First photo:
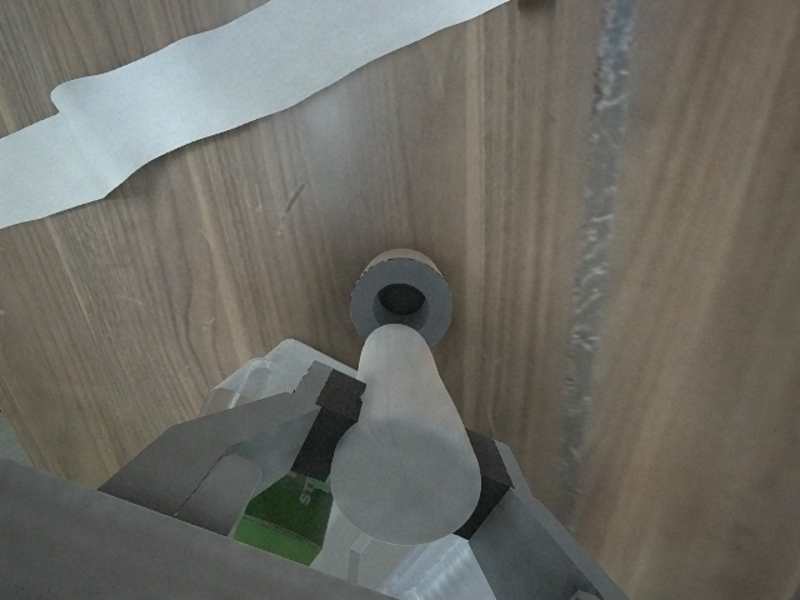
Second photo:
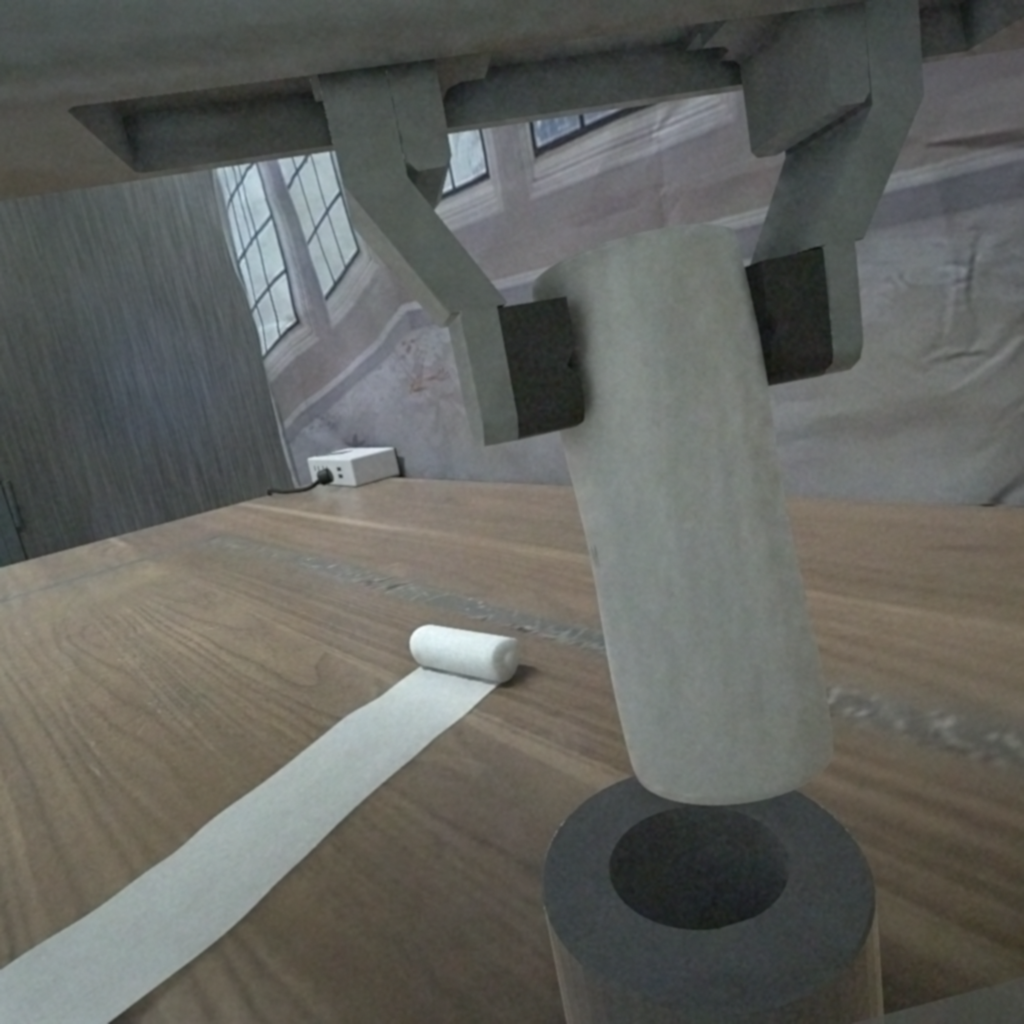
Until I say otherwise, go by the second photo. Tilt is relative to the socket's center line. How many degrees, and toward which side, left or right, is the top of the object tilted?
4 degrees, left
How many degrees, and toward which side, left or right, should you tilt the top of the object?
4 degrees, right
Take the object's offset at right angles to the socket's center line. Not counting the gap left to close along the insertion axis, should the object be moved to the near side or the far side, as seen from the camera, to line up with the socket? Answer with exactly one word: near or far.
far
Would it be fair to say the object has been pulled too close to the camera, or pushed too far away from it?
pulled
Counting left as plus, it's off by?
-7.8 mm
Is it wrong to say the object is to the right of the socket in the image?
No
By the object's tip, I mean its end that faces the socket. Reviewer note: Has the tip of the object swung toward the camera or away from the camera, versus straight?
The tip has swung 8° toward the camera.
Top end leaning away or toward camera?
away
